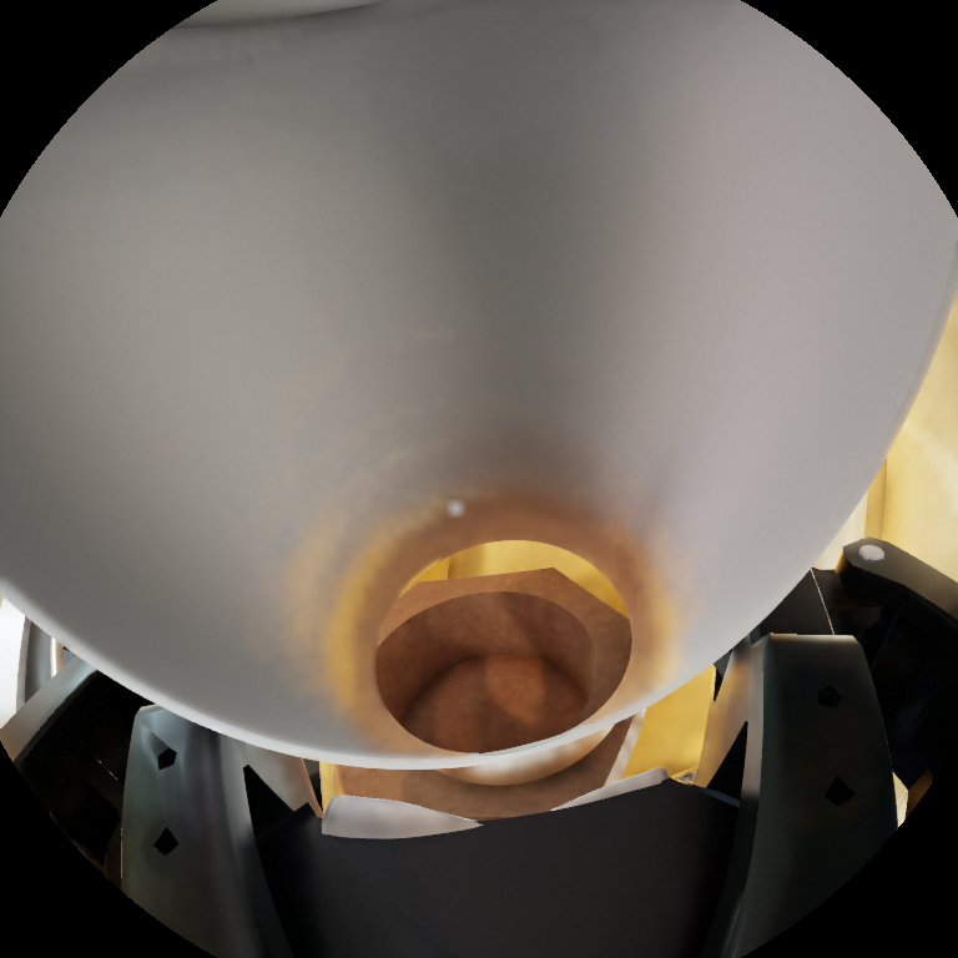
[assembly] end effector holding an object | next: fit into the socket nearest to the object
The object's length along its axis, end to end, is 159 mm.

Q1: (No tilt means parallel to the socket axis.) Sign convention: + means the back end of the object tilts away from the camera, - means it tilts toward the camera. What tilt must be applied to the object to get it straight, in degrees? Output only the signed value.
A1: +23
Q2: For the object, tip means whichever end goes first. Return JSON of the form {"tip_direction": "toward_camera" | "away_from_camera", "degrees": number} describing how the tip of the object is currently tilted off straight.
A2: {"tip_direction": "away_from_camera", "degrees": 23}
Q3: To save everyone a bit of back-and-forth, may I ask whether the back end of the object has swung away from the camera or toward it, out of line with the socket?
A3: Toward
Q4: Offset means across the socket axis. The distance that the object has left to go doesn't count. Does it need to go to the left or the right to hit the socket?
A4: left
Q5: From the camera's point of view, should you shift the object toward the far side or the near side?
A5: The far side
